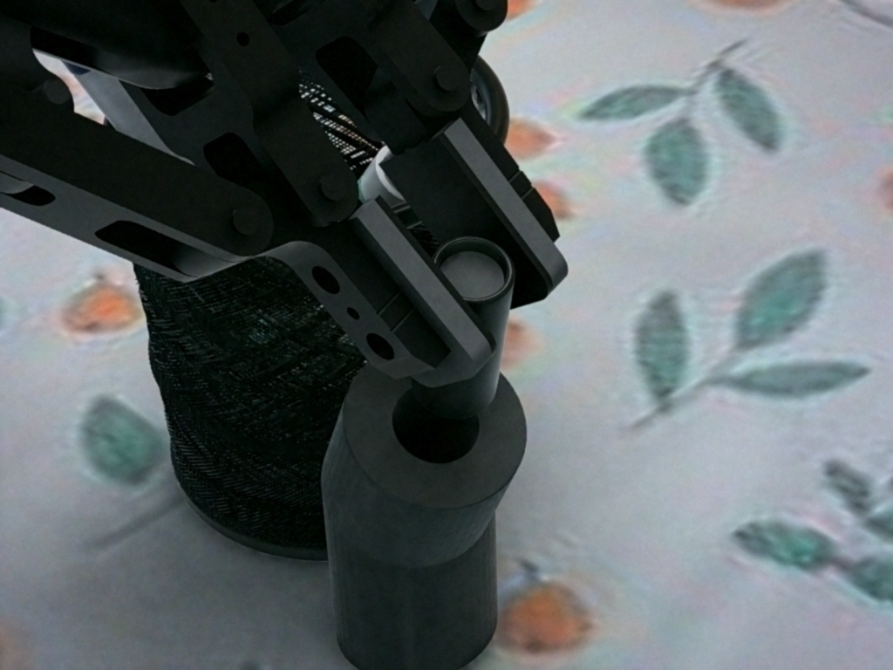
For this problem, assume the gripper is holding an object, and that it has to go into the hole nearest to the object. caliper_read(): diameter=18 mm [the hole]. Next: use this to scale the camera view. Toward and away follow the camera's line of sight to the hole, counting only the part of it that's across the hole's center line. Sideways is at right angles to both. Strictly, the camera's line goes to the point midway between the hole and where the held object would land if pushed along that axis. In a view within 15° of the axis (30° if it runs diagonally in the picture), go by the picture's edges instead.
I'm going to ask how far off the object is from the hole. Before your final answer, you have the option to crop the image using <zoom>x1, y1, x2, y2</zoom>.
<zoom>210, 210, 560, 560</zoom>
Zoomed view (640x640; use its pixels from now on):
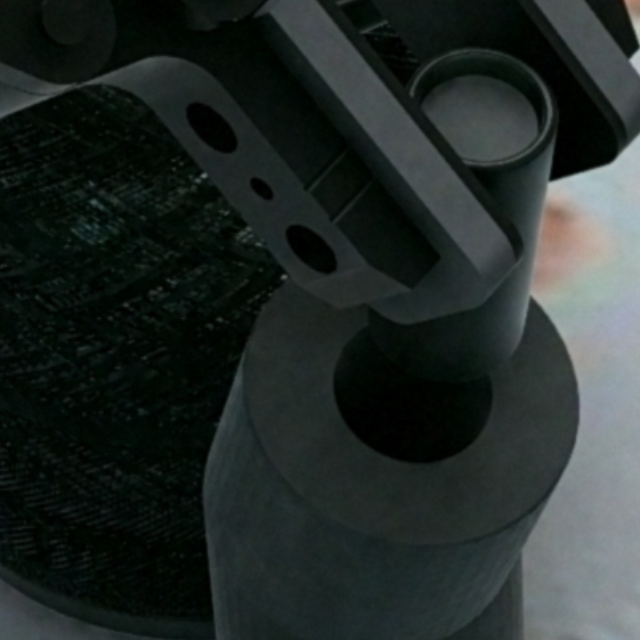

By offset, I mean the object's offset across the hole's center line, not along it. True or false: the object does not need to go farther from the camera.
True

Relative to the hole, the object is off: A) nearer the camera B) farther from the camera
B

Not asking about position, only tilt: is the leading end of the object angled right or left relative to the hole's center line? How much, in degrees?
8° right

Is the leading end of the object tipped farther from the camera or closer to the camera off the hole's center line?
Closer
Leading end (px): (445, 316)
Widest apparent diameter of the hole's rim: 162 px
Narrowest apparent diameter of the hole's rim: 143 px
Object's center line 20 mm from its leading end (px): (462, 214)
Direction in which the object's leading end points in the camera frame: [-0.09, 0.56, 0.82]

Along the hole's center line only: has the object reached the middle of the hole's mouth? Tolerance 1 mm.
No
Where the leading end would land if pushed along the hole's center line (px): (431, 349)
